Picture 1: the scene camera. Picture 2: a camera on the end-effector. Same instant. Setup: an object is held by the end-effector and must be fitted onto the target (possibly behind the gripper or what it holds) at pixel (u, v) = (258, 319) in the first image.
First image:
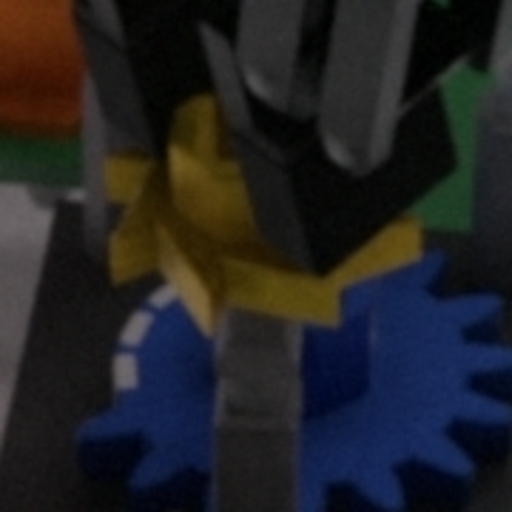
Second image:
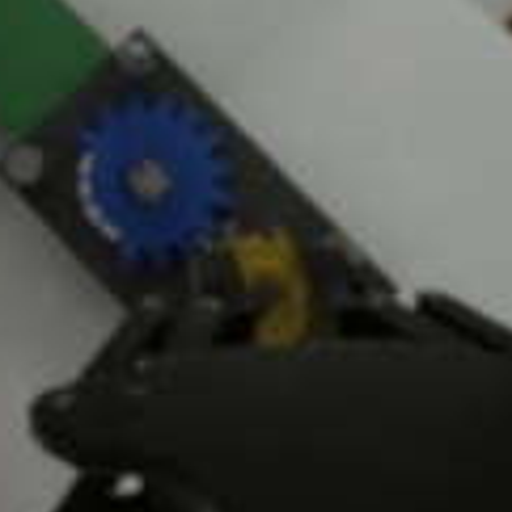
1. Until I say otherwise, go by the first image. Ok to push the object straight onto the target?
Not yet. Swing the object's back end 3° right and 2° farther from the camera, pivoting on its leading end. Then slide it straight on.
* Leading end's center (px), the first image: (263, 230)
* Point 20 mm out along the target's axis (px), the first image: (259, 162)
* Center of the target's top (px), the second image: (251, 286)
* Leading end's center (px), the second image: (260, 291)
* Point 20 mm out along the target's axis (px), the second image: (266, 299)
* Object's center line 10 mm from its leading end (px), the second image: (267, 301)
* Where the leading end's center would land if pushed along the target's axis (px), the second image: (252, 284)
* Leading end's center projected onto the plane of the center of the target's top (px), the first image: (262, 319)
